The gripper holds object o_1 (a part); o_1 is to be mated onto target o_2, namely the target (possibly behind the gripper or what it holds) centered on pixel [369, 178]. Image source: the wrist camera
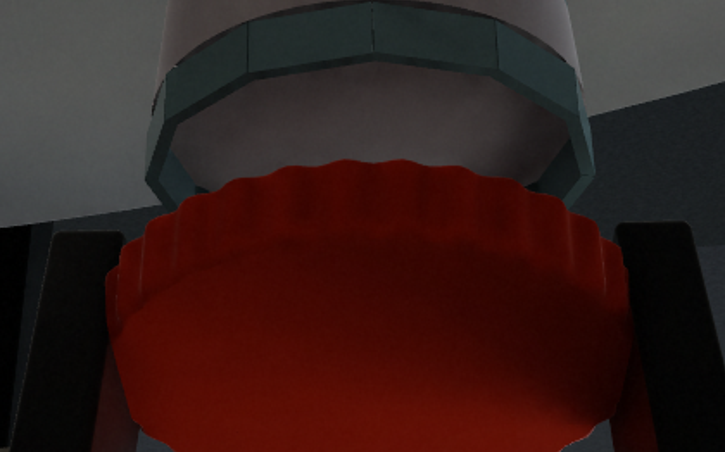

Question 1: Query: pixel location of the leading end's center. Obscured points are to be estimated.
[367, 310]
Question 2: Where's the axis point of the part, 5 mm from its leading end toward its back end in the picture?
[368, 355]
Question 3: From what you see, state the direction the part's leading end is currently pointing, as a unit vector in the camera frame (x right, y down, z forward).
[0.02, -0.81, 0.58]
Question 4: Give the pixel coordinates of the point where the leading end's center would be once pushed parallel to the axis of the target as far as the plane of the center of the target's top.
[364, 180]
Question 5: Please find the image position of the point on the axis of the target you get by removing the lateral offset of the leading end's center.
[372, 308]
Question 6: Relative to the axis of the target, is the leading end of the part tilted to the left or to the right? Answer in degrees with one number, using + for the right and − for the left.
0.2
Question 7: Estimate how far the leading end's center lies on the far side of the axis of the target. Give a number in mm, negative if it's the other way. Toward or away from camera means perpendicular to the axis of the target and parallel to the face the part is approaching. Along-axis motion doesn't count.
0
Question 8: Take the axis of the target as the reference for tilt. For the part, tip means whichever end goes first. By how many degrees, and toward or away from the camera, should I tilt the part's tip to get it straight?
5.9 degrees, toward the camera.
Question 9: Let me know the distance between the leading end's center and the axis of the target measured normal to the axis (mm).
1 mm
